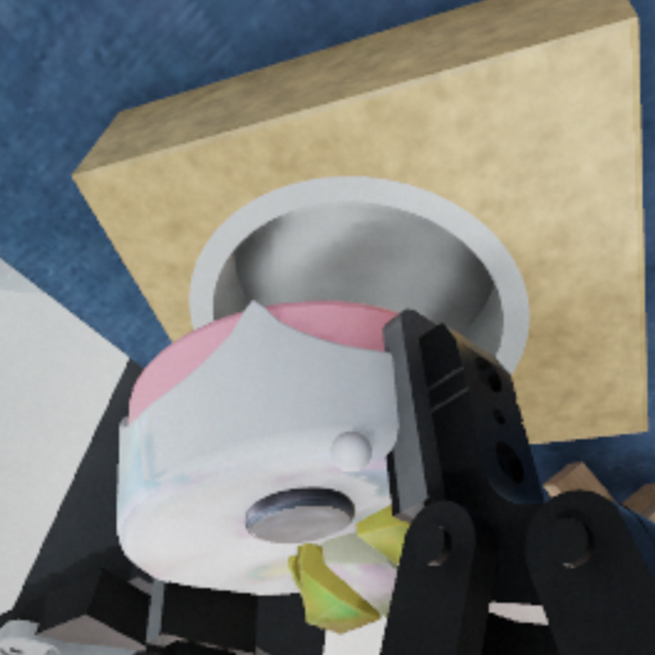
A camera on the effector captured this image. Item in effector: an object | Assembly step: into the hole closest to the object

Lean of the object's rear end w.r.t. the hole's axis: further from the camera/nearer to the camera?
further

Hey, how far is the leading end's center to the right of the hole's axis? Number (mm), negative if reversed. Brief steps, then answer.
Leading end at x=297, y=401, hole at x=354, y=329
Gap along the axis ≈ 33.2 mm
Pushed straight in, it lands at x=317, y=302
Its miss has a component of 41.5 px to the left
Scale that way ≈ 4.07 px/mm
Offset = 41.5 / 4.07 = 10.2 mm
=> -10.2

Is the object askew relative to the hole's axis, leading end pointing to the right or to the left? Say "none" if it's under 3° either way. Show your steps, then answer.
Leading end at x=297, y=401
30 mm back along its center line: x=315, y=538
If it were straight, that would be at x=272, y=522
The difference has a component of 44.3 px to the right
At about 5.51 px/mm, that's 44.3 / 5.51 = 8.0 mm
Its rear end leans asin(8.0 / 30) = 15° that way, so its leading end points to the left
=> left

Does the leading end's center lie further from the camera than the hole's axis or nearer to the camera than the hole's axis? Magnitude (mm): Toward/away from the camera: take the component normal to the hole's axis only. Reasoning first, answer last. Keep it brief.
Leading end at x=297, y=401, hole at x=354, y=329
Gap along the axis ≈ 33.2 mm
Pushed straight in, it lands at x=317, y=302
Its miss has a component of 21.4 px nearer to the camera
Scale that way ≈ 3.13 px/mm
Offset = 21.4 / 3.13 = 6.8 mm
=> nearer, 6.8 mm

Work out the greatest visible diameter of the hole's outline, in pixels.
292 px

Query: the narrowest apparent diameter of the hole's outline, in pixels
222 px

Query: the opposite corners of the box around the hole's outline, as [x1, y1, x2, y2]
[213, 201, 502, 426]

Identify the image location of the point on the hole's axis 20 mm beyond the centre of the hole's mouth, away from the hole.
x=346, y=386

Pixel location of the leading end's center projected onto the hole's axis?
x=341, y=430

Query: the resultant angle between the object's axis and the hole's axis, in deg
19°
